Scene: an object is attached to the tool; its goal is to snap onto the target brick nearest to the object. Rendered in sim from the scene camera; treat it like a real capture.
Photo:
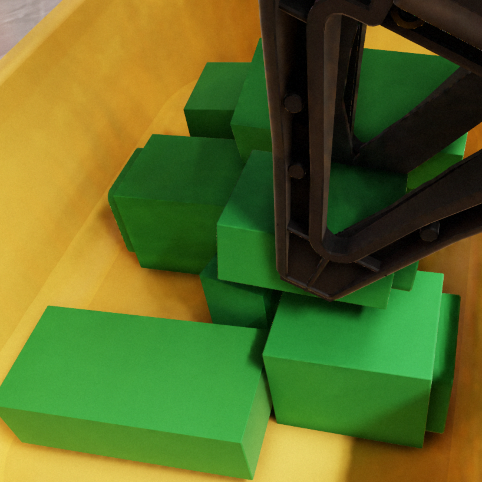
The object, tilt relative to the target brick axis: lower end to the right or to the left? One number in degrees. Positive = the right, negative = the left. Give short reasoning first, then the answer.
Lower end at [312, 251]
10 mm back along its center line: [316, 217]
If it were straight, that would be at [309, 220]
The difference has a component of 6.6 px to the right
At about 4.35 px/mm, that's 6.6 / 4.35 = 1.5 mm
Its tail end leans asin(1.5 / 10) = 9° that way, so its lower end points to the left
So: -9
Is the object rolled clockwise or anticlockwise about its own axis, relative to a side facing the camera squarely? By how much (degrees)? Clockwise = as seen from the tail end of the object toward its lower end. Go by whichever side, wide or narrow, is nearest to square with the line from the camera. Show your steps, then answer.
Across its lower end, its midline runs from [235, 238] to [391, 265]
Square to the camera, that would run from [233, 243] to [392, 260]
So it's rolled about 6° clockwise
So: 6° clockwise
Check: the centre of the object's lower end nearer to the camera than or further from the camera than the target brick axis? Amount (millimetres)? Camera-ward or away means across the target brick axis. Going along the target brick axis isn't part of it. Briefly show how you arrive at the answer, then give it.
Lower end at [312, 251], target brick at [356, 312]
Gap along the axis ≈ 9.2 mm
Pushed straight on, it lands at [314, 277]
Its miss has a component of 37.1 px further from the camera
Scale that way ≈ 3.08 px/mm
Offset = 37.1 / 3.08 = 12.0 mm
So: 12.0 mm further
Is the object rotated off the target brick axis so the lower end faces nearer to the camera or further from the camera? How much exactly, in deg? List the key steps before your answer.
Lower end at [312, 251]
10 mm back along its center line: [316, 217]
If it were straight, that would be at [309, 220]
The difference has a component of 3.0 px further from the camera
At about 2.93 px/mm, that's 3.0 / 2.93 = 1.0 mm
Its tail end leans asin(1.0 / 10) = 6° that way, so its lower end points nearer to the camera
So: 6° nearer
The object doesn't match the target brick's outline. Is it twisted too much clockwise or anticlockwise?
anticlockwise
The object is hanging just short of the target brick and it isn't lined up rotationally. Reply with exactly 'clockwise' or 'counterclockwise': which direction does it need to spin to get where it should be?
clockwise
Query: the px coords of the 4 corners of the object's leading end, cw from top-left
[251, 202], [396, 226], [386, 310], [217, 279]
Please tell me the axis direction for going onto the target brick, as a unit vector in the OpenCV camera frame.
[0.10, 0.66, 0.75]
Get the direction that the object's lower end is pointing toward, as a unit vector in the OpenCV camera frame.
[-0.06, 0.73, 0.68]
